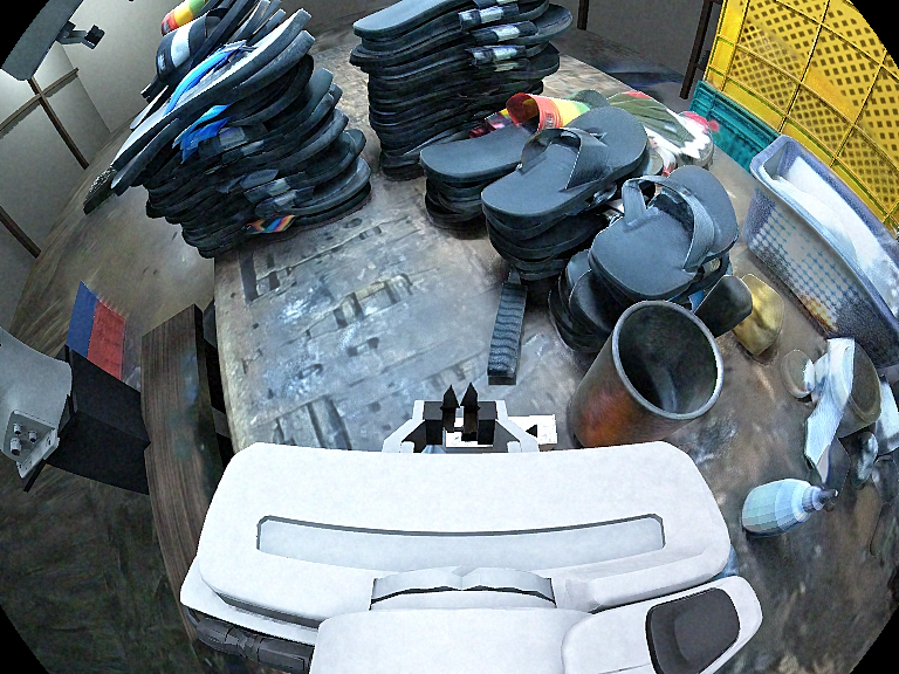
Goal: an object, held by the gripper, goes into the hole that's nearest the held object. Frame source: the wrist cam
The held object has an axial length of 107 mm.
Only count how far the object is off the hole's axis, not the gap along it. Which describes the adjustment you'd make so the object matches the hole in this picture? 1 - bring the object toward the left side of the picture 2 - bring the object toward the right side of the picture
2

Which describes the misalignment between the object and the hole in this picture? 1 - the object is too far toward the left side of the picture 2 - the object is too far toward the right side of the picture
1

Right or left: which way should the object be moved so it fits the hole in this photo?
right

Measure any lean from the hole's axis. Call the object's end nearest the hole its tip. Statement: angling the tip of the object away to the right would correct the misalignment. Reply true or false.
true

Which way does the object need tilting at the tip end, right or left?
Right

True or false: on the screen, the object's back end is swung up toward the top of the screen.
False

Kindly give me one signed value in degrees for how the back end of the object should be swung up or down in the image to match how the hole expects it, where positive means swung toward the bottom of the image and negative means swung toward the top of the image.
-3°
